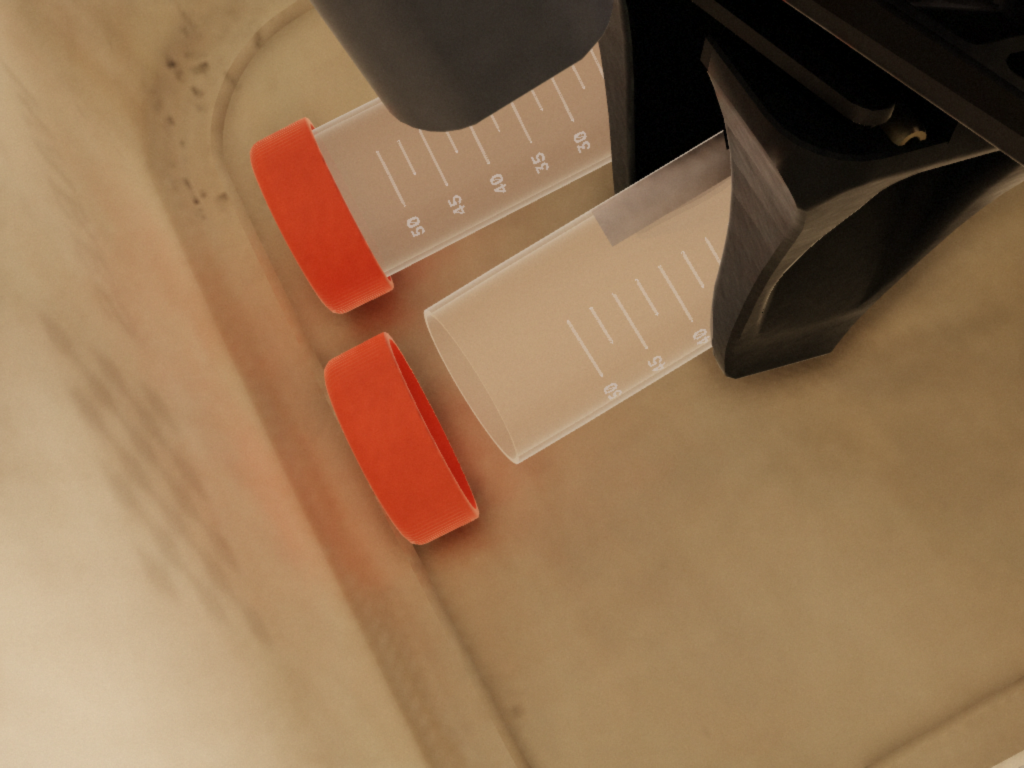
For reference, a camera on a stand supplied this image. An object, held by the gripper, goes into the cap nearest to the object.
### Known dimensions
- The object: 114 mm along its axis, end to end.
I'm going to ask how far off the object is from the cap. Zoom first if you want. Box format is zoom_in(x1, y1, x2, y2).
zoom_in(370, 120, 860, 610)
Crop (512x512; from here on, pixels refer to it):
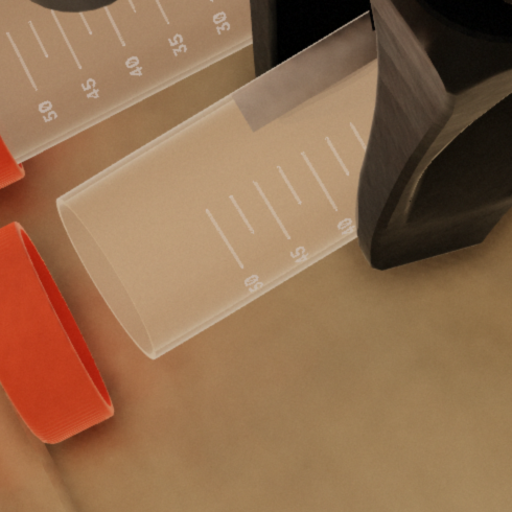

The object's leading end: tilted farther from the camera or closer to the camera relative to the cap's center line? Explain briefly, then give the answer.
If it were straight, the object would be seen about 88° from end-on
It's seen about 82° from end-on
Its rear end leans 88 - 82 = 6° closer to the camera, so its leading end points farther from the camera
=> Farther

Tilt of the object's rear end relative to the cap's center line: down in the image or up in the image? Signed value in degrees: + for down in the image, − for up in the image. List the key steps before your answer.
Leading end at (106, 278)
30 mm back along its center line: (269, 180)
If it were straight, that would be at (275, 193)
The difference has a component of 13.7 px up in the image
At about 6.34 px/mm, that's 13.7 / 6.34 = 2.2 mm
Its rear end leans asin(2.2 / 30) = 4° that way, so its leading end points down in the image
=> -4
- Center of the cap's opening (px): (65, 317)
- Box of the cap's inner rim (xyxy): [20, 229, 111, 406]
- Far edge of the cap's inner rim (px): (71, 314)
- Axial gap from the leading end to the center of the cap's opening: 8.8 mm
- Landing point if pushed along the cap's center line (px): (57, 303)
